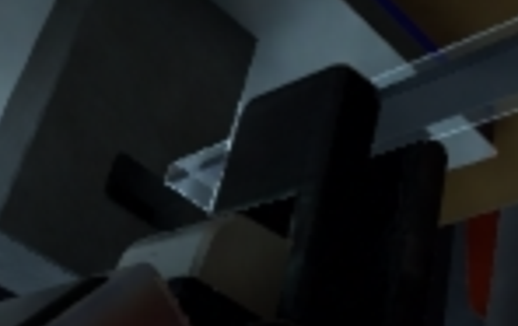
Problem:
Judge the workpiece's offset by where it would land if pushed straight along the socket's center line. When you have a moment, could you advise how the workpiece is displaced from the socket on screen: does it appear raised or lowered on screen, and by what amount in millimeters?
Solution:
Lowered, 1.9 mm

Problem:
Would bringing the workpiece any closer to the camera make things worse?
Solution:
Yes
